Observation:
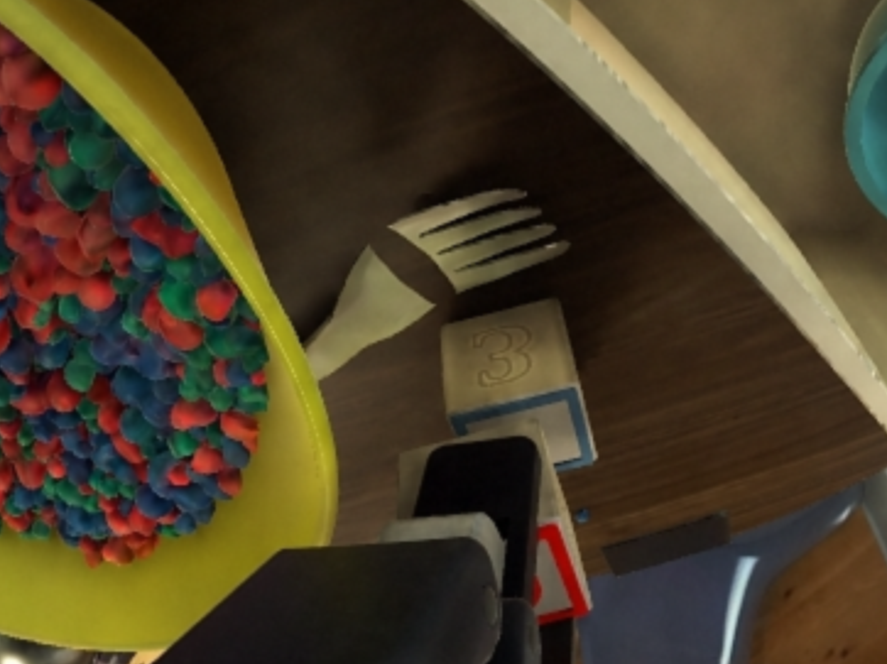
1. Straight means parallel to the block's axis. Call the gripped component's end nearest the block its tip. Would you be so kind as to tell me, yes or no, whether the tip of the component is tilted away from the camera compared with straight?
Yes
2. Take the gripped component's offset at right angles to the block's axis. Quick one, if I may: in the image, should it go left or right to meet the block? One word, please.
right
